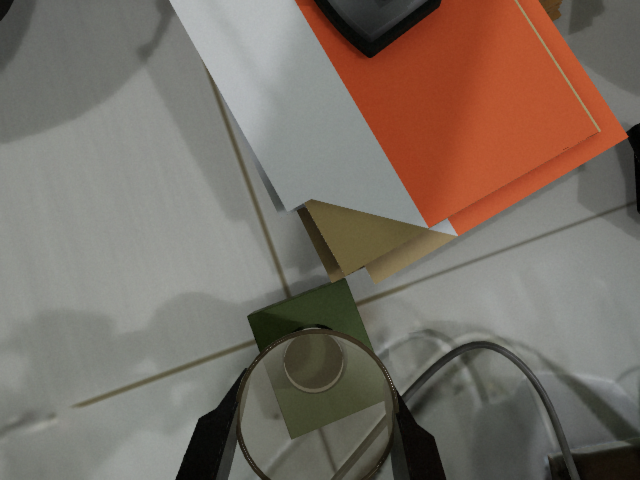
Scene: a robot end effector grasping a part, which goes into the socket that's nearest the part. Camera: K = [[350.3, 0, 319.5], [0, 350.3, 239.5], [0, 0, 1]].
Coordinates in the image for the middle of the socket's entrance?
[313, 358]
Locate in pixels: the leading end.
[313, 358]
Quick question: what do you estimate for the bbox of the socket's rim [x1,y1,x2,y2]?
[279, 323, 347, 394]
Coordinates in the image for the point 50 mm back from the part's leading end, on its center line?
[315, 380]
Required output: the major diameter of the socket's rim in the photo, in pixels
70 px
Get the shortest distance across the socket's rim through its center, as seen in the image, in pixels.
68 px
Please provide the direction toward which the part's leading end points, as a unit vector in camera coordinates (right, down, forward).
[-0.03, 0.10, 0.99]
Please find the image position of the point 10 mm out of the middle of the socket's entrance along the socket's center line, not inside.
[314, 362]
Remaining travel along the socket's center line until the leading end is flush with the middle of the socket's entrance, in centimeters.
Can't tell exactly from nearly end-on: roughly 0.00 to 1.90 cm. A look from the side would help.
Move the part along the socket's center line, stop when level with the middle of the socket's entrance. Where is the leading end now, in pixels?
[313, 355]
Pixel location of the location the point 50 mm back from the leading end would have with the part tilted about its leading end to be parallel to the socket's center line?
[315, 381]
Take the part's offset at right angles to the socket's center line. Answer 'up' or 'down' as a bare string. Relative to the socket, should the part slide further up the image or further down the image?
down
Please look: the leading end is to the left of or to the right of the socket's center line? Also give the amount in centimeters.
Left, 0.04 cm
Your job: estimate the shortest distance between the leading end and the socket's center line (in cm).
0.22 cm
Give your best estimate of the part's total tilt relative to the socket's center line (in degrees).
0.6°
